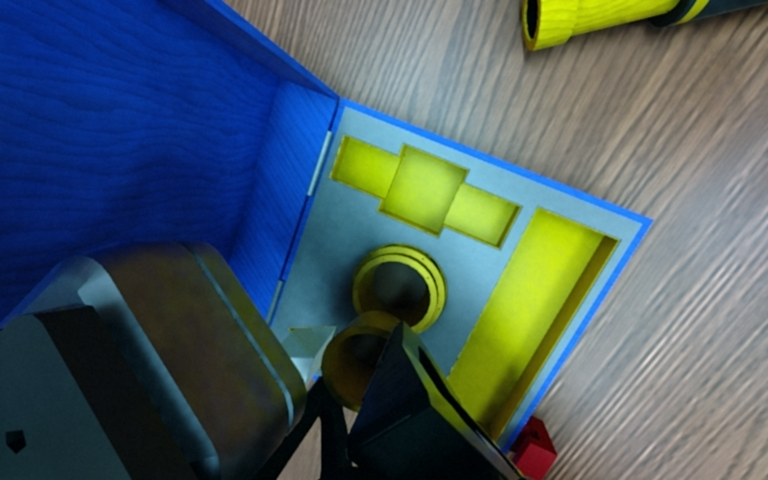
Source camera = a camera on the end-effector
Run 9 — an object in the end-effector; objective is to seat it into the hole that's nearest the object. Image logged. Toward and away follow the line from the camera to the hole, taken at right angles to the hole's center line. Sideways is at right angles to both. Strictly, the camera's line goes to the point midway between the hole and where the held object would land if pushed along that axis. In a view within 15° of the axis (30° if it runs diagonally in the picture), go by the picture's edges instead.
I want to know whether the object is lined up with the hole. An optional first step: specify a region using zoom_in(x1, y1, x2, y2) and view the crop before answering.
zoom_in(320, 220, 540, 440)
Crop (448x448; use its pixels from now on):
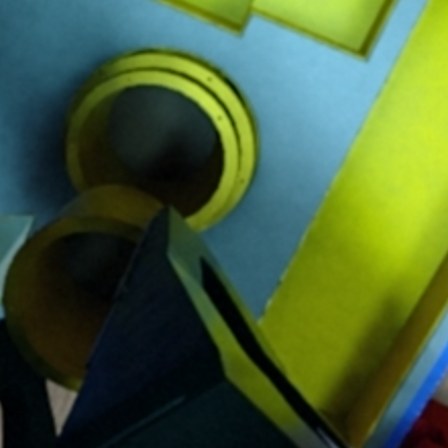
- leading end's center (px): (117, 245)
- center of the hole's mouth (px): (150, 155)
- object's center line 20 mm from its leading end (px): (104, 284)
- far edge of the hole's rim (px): (124, 218)
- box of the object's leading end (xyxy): [54, 183, 181, 305]
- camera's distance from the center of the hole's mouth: 18.5 cm
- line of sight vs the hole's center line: 23°
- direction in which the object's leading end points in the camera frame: [0.13, -0.14, 0.98]
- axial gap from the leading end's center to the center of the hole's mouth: 19.5 mm
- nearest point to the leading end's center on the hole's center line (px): (138, 182)
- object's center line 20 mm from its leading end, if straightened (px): (100, 287)
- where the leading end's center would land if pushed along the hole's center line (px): (130, 212)

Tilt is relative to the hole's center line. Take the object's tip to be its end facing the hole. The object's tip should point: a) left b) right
b

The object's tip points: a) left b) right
a

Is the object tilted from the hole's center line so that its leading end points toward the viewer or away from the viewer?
away

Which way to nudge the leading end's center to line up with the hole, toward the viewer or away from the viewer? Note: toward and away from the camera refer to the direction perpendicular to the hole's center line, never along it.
toward

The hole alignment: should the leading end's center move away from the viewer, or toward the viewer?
toward
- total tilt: 4°
